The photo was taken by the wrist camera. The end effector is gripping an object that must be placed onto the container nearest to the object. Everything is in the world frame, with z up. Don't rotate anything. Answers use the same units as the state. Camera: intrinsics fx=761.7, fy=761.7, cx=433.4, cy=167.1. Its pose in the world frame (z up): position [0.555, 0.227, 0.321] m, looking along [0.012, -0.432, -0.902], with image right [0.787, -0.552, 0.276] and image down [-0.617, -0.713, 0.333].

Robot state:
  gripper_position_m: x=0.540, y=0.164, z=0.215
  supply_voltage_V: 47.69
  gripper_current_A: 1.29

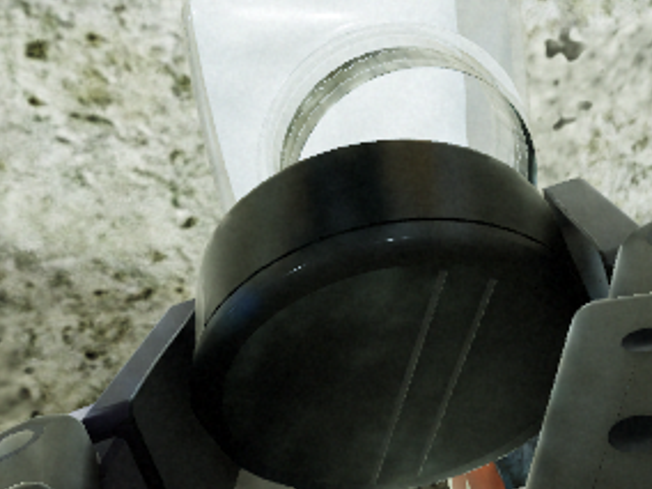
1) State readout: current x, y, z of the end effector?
x=0.540, y=0.164, z=0.215
